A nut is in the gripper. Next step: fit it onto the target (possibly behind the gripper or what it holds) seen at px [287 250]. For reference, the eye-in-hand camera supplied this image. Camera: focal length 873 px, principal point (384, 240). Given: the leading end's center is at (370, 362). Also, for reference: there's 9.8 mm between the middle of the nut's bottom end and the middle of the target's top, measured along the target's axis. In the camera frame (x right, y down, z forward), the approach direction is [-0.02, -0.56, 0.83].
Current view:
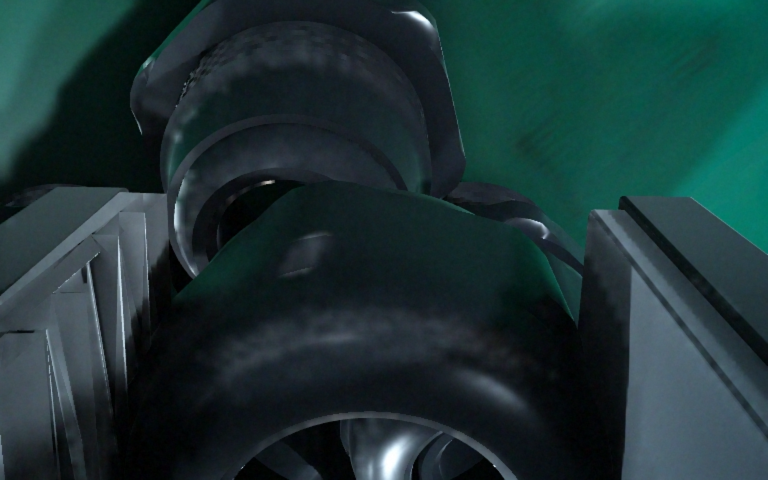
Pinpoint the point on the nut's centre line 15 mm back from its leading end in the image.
(369, 455)

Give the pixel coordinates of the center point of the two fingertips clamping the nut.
(372, 341)

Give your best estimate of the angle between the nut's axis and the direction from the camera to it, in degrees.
31 degrees

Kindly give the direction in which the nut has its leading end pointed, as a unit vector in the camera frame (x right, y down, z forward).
[-0.01, -0.40, 0.92]

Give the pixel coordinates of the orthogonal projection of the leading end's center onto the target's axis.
(280, 309)

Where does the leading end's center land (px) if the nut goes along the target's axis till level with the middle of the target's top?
(369, 302)

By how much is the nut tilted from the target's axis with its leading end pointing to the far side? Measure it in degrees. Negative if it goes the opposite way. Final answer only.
+11

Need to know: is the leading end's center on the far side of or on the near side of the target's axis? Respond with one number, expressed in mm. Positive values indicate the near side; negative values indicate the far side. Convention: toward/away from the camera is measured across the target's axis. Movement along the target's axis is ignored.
-6.4

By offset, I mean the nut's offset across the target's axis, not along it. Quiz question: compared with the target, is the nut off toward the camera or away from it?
Away from it

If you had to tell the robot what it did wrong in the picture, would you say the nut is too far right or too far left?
I'd say it's too far right.

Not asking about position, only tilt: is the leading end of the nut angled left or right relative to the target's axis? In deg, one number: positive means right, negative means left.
+1

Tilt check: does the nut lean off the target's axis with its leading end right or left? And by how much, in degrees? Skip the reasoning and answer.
Right, 1 degree
